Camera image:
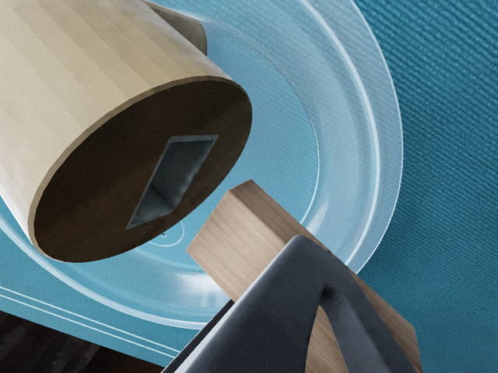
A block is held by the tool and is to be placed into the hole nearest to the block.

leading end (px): [217, 214]
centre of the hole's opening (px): [172, 182]
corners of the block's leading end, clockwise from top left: [227, 189], [251, 177], [210, 232], [184, 251]
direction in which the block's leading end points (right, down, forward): [-0.72, -0.67, 0.18]
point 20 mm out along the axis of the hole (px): [219, 235]
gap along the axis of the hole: 13.1 mm
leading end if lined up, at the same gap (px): [202, 216]
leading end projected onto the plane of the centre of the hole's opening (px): [190, 185]

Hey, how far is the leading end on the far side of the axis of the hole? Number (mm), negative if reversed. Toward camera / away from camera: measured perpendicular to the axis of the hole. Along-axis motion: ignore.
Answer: +9.7

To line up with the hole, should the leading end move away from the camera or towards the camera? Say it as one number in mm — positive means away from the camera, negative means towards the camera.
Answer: -9.7

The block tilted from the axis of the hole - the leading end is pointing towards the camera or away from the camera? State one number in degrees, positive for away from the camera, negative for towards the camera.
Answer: -3

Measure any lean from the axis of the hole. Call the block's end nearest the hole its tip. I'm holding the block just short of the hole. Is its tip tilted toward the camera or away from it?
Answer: Toward the camera.

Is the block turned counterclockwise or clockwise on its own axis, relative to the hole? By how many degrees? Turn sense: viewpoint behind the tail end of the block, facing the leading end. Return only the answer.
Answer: 1° counterclockwise

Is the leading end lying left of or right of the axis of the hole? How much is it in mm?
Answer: 3.4 mm right

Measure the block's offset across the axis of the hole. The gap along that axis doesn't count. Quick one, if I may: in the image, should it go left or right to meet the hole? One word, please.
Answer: left

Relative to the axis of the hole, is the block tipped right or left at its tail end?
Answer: right

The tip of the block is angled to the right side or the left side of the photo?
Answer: It is angled to the left side.

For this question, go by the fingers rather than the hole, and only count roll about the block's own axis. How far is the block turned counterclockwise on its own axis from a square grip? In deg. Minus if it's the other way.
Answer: -1
